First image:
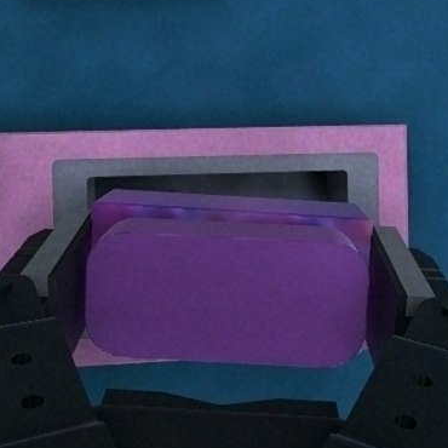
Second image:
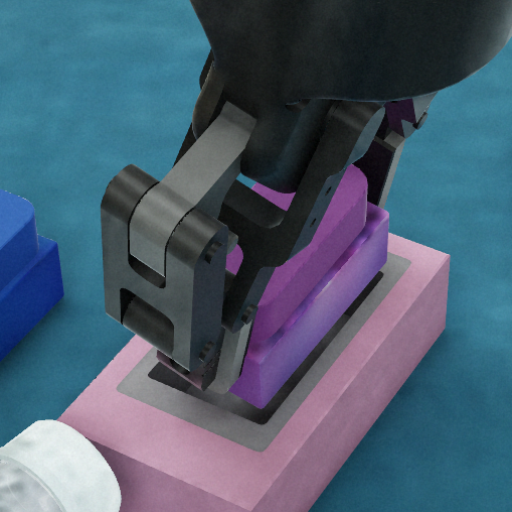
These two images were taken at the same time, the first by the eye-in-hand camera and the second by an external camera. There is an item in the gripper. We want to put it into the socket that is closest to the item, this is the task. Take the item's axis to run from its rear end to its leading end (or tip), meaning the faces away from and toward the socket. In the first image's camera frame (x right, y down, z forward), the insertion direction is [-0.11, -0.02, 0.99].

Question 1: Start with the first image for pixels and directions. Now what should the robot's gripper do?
Swing the item's rear end 7.0° to the right and 4.4° toward the top of the picture, pivoting on its leading end. Turn it 4.5° anticlockwise, as seen from its rear end. Move the item 2.4 mm toward the top of the picture. Then slide it straight in.
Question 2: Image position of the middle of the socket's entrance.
(221, 243)
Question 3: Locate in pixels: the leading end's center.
(231, 256)
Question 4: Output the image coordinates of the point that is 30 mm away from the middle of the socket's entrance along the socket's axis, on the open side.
(235, 265)
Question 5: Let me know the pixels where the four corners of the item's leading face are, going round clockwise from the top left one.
(111, 188), (358, 202), (348, 322), (106, 307)
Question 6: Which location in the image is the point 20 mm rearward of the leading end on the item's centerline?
(230, 278)
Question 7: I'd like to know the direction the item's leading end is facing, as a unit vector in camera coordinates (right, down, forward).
[0.01, -0.10, 1.00]
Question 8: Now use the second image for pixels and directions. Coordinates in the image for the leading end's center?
(280, 309)
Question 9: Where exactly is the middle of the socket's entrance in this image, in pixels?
(269, 323)
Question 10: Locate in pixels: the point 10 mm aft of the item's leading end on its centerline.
(280, 286)
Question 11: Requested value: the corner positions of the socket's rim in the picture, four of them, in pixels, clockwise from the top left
(275, 231), (386, 273), (263, 426), (145, 376)
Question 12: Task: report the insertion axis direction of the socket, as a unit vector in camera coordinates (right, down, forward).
[0.01, 0.73, 0.68]
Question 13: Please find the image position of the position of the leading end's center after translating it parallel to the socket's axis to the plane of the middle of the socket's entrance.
(281, 322)
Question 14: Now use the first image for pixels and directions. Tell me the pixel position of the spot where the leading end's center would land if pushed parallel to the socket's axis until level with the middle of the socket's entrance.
(229, 252)
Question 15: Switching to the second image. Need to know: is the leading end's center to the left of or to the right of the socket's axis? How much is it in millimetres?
3.0 mm right
